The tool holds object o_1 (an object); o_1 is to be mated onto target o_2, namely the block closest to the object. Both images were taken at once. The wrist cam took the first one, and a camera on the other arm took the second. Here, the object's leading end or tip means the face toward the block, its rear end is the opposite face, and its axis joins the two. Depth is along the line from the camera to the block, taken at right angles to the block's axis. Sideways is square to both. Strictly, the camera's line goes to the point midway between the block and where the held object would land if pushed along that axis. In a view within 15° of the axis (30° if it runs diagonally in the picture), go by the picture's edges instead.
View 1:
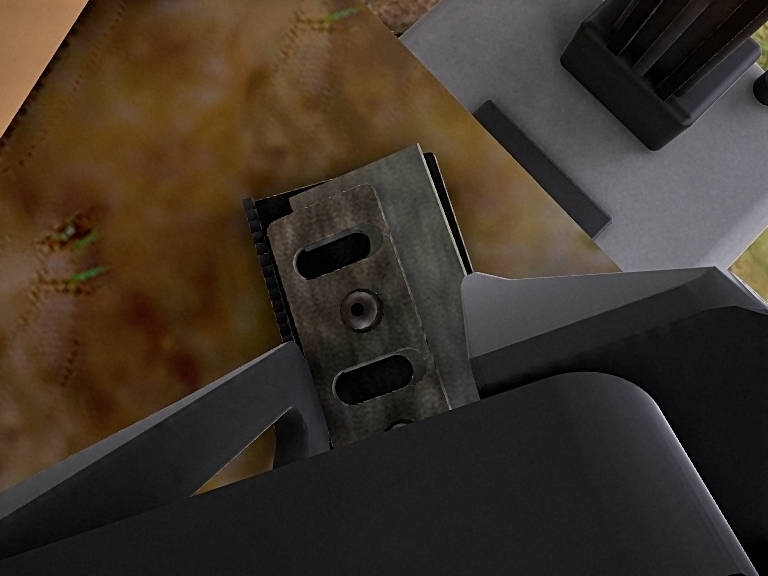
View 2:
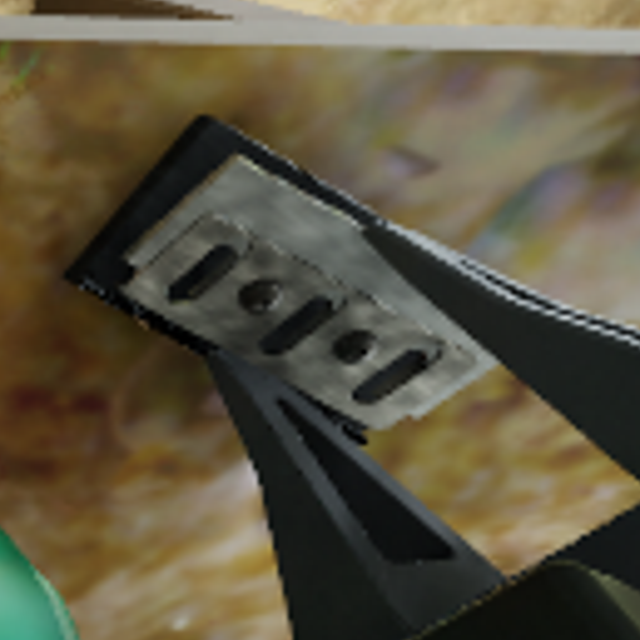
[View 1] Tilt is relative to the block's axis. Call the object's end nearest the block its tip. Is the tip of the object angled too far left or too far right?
Too far right
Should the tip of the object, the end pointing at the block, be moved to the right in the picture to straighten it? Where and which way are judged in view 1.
No
